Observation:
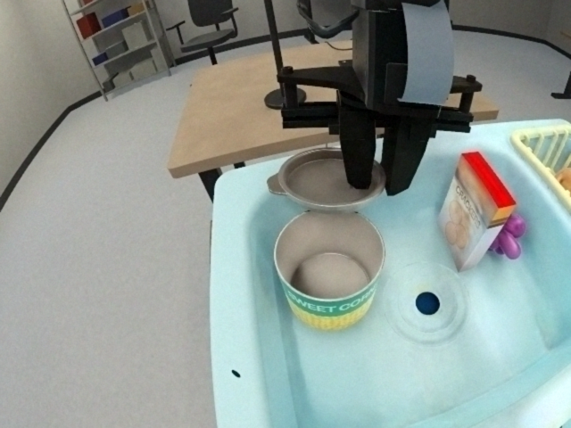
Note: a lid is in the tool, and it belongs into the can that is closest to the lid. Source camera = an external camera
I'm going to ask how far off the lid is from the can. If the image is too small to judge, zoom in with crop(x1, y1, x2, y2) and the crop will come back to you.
crop(210, 80, 480, 350)
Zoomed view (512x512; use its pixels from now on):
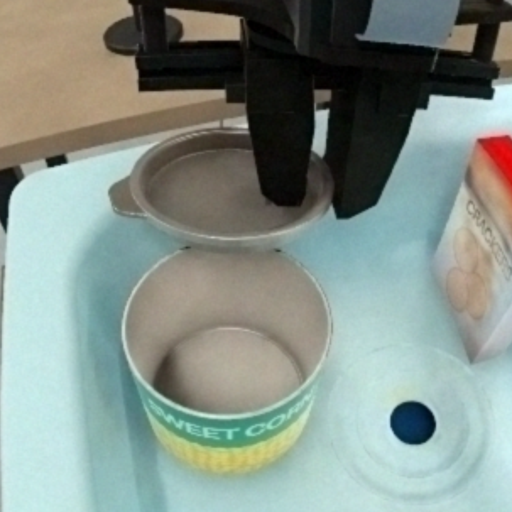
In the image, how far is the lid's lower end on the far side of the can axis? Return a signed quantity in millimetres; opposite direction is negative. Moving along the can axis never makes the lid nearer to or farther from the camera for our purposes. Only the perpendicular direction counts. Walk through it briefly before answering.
Leading end at (231, 197), can at (226, 319)
Gap along the axis ≈ 10.2 mm
Pushed straight in, it lands at (232, 220)
Its miss has a component of 98.5 px away from the camera
Scale that way ≈ 2.61 px/mm
Offset = 98.5 / 2.61 = 37.7 mm
Answer: 37.7
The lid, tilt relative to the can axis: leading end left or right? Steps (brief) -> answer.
Leading end at (231, 197)
10 mm back along its center line: (232, 170)
If it were straight, that would be at (230, 173)
The difference has a component of 1.6 px right
At about 3.34 px/mm, that's 1.6 / 3.34 = 0.5 mm
Its top leans asin(0.5 / 10) = 3° that way, so its leading end points left
Answer: Left
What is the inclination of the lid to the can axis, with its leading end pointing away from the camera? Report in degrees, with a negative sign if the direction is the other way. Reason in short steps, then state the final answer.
If it were straight, the lid would be seen about 46° from end-on
It's seen about 55° from end-on
Its top leans 55 - 46 = 9° away from the camera, so its leading end points towards the camera
Answer: -9
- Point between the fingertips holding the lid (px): (314, 192)
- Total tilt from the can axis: 10°
